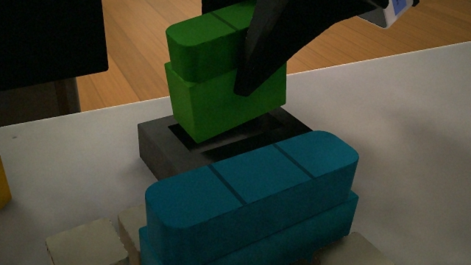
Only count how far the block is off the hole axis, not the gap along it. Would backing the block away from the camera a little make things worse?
No

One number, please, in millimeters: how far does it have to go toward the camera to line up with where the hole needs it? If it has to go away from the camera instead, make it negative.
-2.0 mm

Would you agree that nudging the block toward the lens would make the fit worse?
Yes

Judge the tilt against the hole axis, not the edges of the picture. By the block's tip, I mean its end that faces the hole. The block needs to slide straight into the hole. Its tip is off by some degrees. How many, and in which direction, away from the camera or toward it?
7 degrees, away from the camera.

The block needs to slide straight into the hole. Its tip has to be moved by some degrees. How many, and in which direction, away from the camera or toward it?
7 degrees, toward the camera.

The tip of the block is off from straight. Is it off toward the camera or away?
away

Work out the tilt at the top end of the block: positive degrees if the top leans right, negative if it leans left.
-6°

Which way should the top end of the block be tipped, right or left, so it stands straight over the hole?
It should be tipped right.

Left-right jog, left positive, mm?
1.4 mm

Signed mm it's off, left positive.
-1.4 mm

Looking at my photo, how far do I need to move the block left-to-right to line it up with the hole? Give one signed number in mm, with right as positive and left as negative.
-1.4 mm
